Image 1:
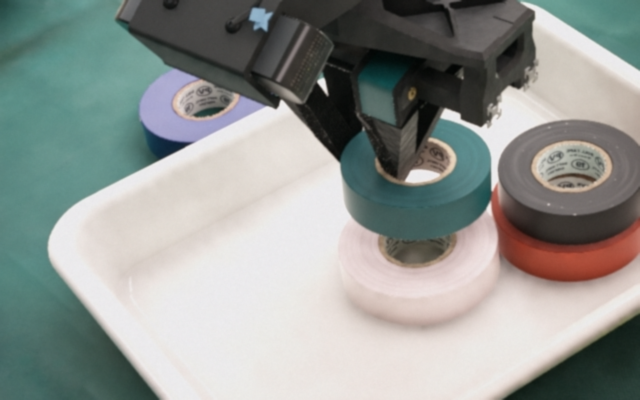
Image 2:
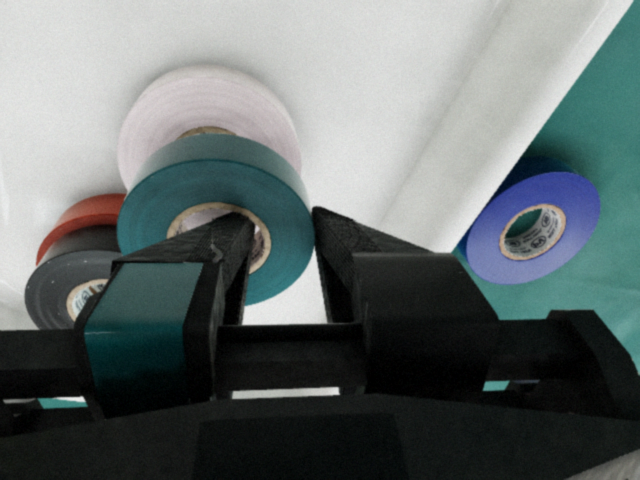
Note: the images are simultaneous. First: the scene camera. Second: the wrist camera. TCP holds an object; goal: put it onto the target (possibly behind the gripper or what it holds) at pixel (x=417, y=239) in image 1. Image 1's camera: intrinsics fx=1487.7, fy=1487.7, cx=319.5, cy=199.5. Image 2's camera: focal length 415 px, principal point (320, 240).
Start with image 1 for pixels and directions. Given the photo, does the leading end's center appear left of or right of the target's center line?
right
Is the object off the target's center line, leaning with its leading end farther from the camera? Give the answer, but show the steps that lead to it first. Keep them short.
If it were straight, the object would be seen about 49° from end-on
It's seen about 51° from end-on
Its tail end leans 51 - 49 = 2° farther from the camera, so its leading end points closer to the camera
So: no
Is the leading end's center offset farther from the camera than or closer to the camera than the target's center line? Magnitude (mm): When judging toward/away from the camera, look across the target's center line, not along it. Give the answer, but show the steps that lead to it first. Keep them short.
Image 1: leading end at (417, 192), target at (417, 239)
Image 2: leading end at (223, 214), target at (212, 169)
Let g be the gap along the axis, d the offset away from image 1's camera, and s the offset to the right in image 1
s ≈ 2.5 mm
In image 1 it looks 22.2 mm out along the axis: 0.73 g + 0.68 d = 22.2
In image 2 it looks 6.8 mm across the axis (right is positive): 0.78 d - 0.63 s = 6.8
Solving: g = 20.4 mm, d = 10.7 mm
So: 10.7 mm farther
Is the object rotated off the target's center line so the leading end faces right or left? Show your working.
Leading end at (417, 192)
10 mm back along its center line: (416, 175)
If it were straight, that would be at (415, 176)
The difference has a component of 1.0 px right
At about 2.15 px/mm, that's 1.0 / 2.15 = 0.5 mm
Its tail end leans asin(0.5 / 10) = 3° that way, so its leading end points left
So: left
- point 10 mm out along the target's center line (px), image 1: (415, 224)
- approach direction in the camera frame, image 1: [0.13, 0.74, 0.66]
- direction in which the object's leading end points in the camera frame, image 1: [0.08, 0.78, 0.62]
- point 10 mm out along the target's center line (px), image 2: (211, 180)
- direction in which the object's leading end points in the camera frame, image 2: [-0.12, -0.63, 0.76]
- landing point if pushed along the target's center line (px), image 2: (225, 189)
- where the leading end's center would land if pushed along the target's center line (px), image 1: (420, 224)
